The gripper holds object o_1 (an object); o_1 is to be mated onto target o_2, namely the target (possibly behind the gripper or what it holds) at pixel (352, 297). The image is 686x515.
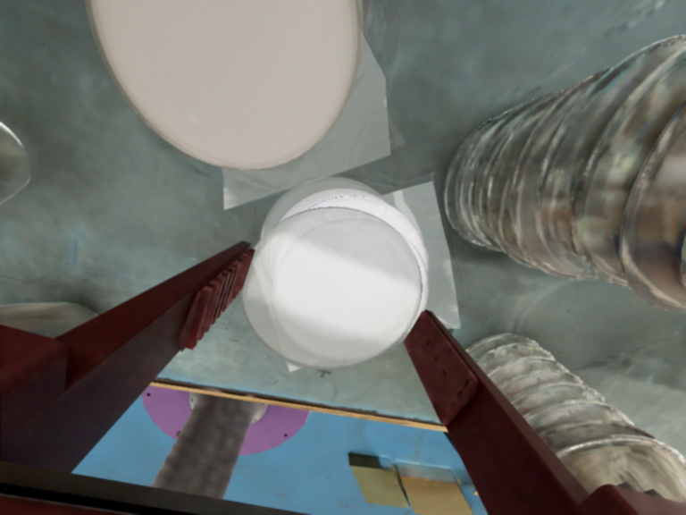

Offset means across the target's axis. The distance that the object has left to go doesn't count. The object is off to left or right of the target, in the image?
Left
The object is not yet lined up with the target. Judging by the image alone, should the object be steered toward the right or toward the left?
Toward the right
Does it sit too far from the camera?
No.
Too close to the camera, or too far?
Too close.
